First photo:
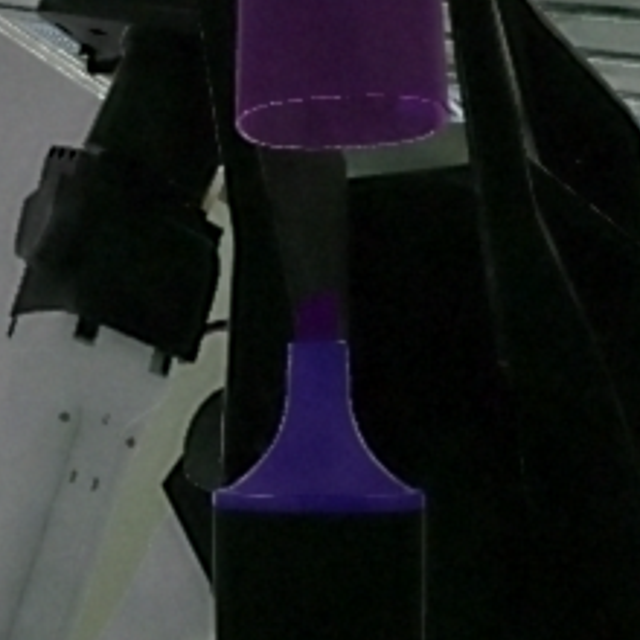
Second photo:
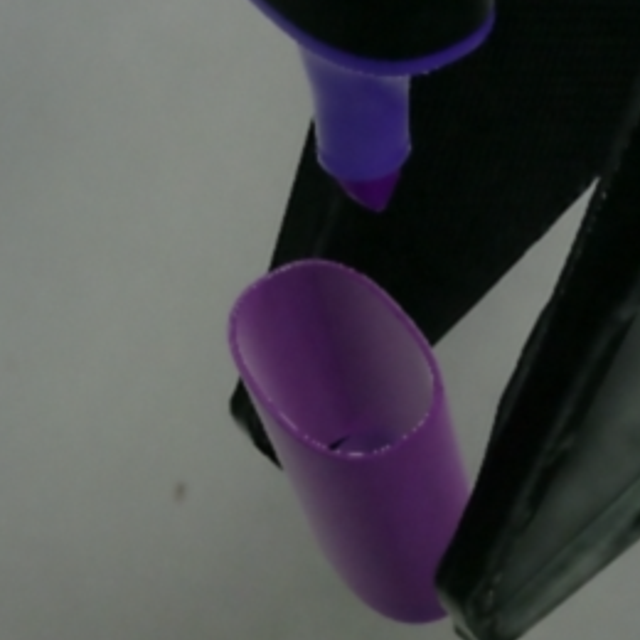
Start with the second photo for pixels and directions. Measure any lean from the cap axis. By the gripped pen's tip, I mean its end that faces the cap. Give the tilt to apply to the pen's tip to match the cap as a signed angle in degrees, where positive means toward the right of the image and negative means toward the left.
+10.0°

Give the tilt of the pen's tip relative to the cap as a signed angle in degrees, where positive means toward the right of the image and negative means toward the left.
-10.0°

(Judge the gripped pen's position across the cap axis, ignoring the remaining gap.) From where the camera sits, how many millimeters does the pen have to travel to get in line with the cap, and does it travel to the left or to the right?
7.4 mm, to the left
